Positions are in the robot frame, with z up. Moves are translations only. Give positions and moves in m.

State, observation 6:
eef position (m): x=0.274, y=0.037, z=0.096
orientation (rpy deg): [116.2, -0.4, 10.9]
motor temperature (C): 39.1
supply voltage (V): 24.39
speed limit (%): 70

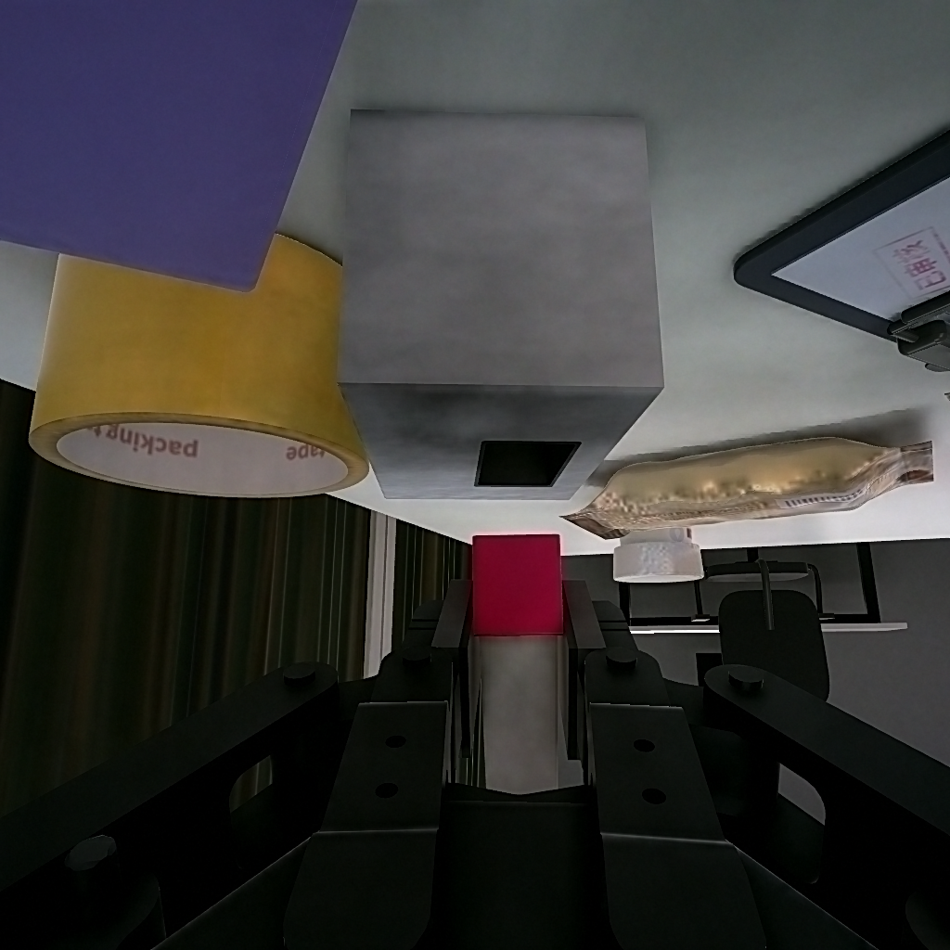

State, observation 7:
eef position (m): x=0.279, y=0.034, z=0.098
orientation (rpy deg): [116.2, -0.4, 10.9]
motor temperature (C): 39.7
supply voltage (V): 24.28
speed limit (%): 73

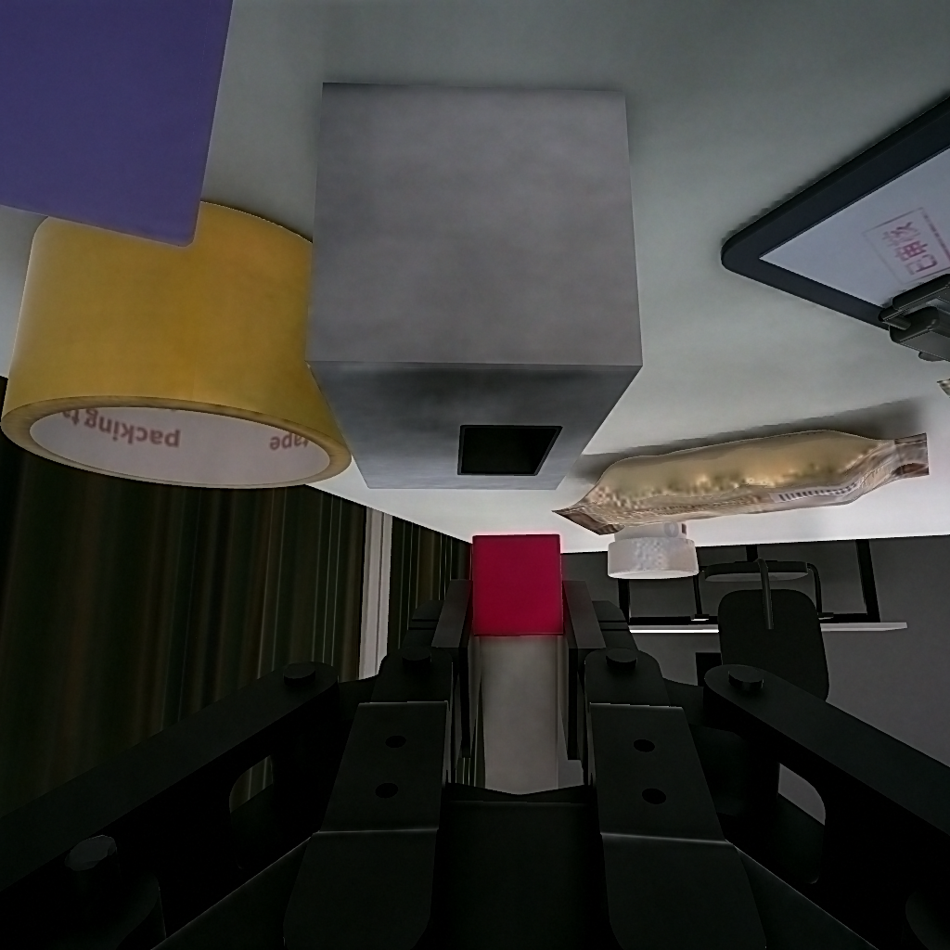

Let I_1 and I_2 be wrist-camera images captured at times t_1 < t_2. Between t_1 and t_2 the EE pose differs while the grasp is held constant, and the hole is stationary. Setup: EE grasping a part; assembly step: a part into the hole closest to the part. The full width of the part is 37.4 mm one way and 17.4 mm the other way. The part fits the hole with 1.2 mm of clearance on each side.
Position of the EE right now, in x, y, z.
x=0.279, y=0.034, z=0.098
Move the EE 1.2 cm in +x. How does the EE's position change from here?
x=0.012, y=0.000, z=0.000
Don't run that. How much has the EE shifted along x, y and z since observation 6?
x=0.005, y=-0.003, z=0.002
